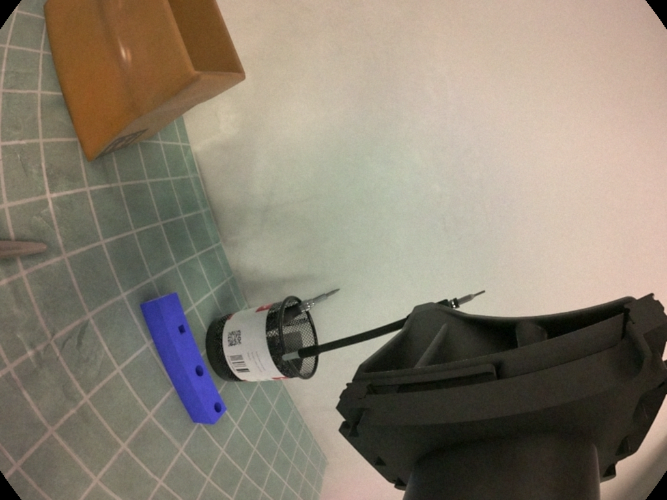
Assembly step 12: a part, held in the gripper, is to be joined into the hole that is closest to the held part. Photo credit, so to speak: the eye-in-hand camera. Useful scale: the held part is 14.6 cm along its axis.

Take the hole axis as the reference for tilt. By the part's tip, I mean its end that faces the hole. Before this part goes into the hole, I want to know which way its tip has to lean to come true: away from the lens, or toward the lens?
Toward the lens

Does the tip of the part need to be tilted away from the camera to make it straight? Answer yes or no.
no

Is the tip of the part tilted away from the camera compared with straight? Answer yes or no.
yes

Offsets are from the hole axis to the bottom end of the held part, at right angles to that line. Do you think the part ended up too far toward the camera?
No

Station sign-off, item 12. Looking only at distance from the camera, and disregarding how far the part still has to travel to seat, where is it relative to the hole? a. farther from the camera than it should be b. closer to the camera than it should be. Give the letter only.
a

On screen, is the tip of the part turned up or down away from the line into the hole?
down

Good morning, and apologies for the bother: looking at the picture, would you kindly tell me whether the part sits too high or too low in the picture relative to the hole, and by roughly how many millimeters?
Too high, by 4 mm

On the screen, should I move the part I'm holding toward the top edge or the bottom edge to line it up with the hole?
bottom
